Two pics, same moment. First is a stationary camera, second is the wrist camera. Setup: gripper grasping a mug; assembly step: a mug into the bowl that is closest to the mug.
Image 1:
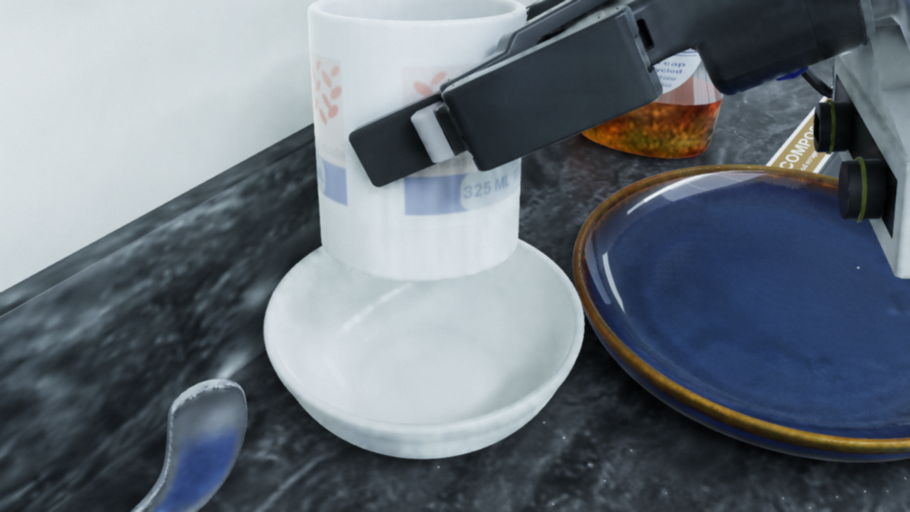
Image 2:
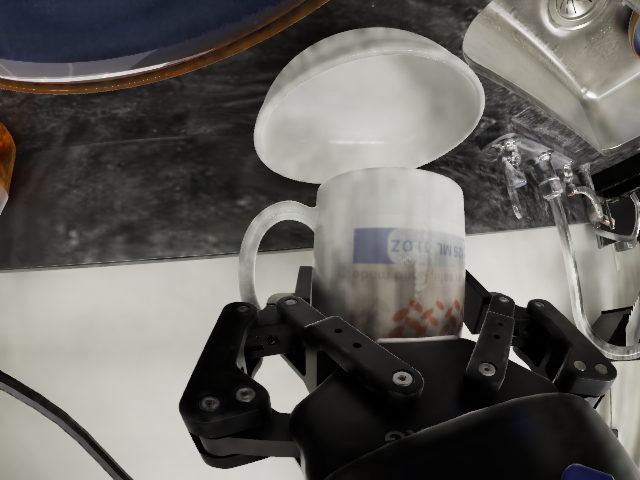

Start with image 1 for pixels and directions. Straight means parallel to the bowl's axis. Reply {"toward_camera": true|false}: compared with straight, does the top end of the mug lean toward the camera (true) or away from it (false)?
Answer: {"toward_camera": false}

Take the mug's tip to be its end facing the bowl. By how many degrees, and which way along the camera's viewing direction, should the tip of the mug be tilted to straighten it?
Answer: 13° away from the camera

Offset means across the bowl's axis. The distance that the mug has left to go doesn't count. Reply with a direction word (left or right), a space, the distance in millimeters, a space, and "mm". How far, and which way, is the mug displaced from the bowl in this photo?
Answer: left 1.1 mm

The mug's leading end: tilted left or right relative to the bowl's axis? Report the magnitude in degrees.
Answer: Left, 1°
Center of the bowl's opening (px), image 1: [424, 308]
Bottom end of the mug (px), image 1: [420, 240]
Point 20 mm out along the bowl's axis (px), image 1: [423, 273]
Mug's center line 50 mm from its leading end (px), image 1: [418, 124]
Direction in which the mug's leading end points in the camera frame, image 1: [-0.01, 0.91, 0.41]
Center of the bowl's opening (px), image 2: [374, 137]
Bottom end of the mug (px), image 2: [390, 194]
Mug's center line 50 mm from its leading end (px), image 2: [388, 285]
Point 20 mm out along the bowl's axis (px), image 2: [382, 166]
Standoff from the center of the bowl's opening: 37.5 mm
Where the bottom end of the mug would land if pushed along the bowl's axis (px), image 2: [375, 138]
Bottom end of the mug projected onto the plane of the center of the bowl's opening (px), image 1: [421, 308]
